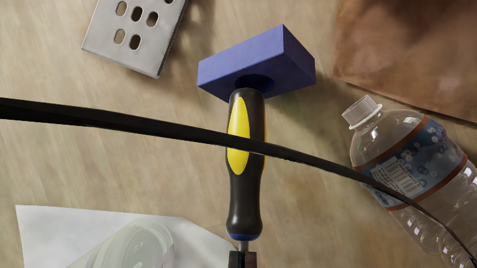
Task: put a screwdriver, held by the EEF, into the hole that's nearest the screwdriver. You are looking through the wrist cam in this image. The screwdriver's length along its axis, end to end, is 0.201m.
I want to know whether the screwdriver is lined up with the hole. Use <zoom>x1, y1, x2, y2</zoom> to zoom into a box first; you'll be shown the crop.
<zoom>150, 40, 320, 210</zoom>
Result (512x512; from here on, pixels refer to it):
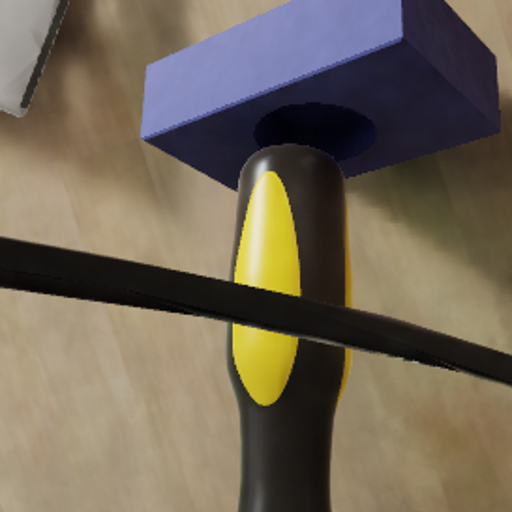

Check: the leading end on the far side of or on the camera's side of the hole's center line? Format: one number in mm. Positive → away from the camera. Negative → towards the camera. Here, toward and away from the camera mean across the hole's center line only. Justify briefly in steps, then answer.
Leading end at (292,153), hole at (314,135)
Gap along the axis ≈ 4.7 mm
Pushed straight in, it lands at (292,135)
Its miss has a component of 0.3 px away from the camera
Scale that way ≈ 2.1 px/mm
Offset = 0.3 / 2.1 = 0.1 mm
Final answer: 0.1

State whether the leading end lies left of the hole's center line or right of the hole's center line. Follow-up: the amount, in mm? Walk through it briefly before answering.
Leading end at (292,153), hole at (314,135)
Gap along the axis ≈ 4.7 mm
Pushed straight in, it lands at (292,135)
Its miss has a component of 22.3 px left
Scale that way ≈ 4.32 px/mm
Offset = 22.3 / 4.32 = 5.2 mm
Final answer: Left, 5.2 mm

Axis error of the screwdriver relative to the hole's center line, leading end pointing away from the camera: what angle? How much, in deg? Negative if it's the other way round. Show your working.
Leading end at (292,153)
50 mm back along its center line: (287,367)
If it were straight, that would be at (288,362)
The difference has a component of 5.0 px away from the camera
At about 1.17 px/mm, that's 5.0 / 1.17 = 4.3 mm
Its rear end leans asin(4.3 / 50) = 5° that way, so its leading end points towards the camera
Final answer: -5

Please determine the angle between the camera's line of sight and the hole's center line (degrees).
61 degrees

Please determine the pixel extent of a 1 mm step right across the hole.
4.3

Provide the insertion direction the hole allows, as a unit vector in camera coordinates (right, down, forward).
[0.03, -0.94, 0.34]
